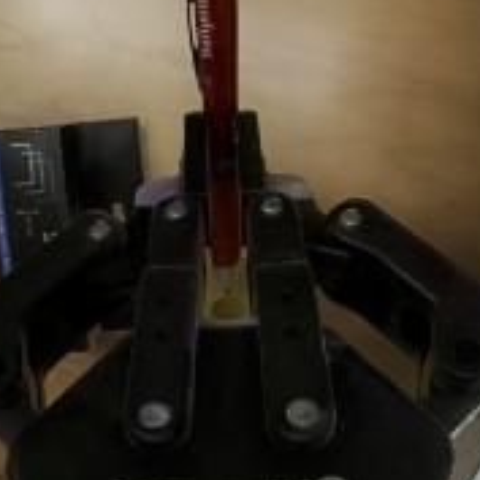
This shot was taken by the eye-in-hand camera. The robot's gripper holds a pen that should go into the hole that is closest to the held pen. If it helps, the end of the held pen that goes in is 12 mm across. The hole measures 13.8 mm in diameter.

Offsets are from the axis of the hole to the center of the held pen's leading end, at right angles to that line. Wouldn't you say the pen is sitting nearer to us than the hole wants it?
No
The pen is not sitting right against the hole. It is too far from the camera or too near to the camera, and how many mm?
Too far from the camera, by 2.0 mm.
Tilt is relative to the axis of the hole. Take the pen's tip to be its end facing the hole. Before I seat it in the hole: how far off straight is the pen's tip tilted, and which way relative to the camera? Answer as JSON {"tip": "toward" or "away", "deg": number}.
{"tip": "toward", "deg": 13.6}
